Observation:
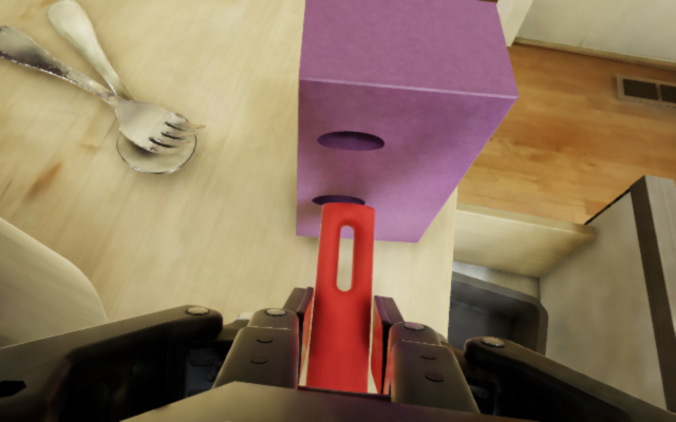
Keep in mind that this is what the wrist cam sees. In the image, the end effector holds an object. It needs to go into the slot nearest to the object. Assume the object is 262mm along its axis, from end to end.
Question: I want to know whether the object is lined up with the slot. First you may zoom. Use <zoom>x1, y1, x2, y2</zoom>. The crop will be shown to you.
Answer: <zoom>140, 72, 490, 422</zoom>
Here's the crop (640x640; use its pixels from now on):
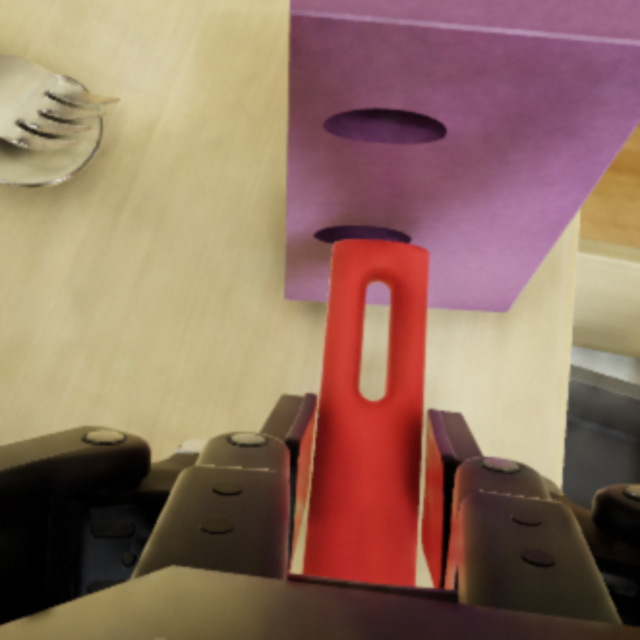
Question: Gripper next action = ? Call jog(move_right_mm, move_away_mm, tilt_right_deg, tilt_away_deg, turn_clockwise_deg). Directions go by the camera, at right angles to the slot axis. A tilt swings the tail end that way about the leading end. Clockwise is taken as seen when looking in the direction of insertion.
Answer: jog(-4.5, 8.9, 4, -2, 0)
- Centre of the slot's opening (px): (363, 236)
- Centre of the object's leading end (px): (382, 243)
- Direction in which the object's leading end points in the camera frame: [0.08, -0.90, 0.43]
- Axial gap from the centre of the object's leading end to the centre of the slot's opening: 6.6 mm
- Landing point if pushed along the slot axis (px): (382, 217)
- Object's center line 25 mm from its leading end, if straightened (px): (381, 348)
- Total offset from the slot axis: 10.0 mm
